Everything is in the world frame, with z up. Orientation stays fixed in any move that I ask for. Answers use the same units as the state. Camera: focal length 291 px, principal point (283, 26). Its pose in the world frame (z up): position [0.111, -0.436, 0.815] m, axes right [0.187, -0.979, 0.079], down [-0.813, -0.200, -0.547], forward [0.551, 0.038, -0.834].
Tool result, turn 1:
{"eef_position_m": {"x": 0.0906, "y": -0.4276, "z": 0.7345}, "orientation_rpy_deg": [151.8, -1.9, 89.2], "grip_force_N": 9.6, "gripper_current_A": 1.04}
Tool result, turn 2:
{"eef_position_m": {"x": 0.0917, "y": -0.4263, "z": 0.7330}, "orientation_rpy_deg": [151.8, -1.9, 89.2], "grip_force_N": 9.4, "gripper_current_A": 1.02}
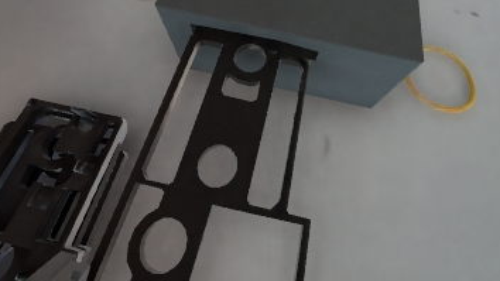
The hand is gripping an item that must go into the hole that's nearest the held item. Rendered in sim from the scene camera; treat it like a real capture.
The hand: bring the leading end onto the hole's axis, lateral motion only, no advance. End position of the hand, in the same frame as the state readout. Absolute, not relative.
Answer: {"x": 0.0917, "y": -0.4266, "z": 0.7330}

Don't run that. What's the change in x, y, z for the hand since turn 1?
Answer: {"x": 0.0011, "y": 0.0013, "z": -0.0015}

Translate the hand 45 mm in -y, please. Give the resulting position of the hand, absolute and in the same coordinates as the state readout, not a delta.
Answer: {"x": 0.0917, "y": -0.4713, "z": 0.7330}
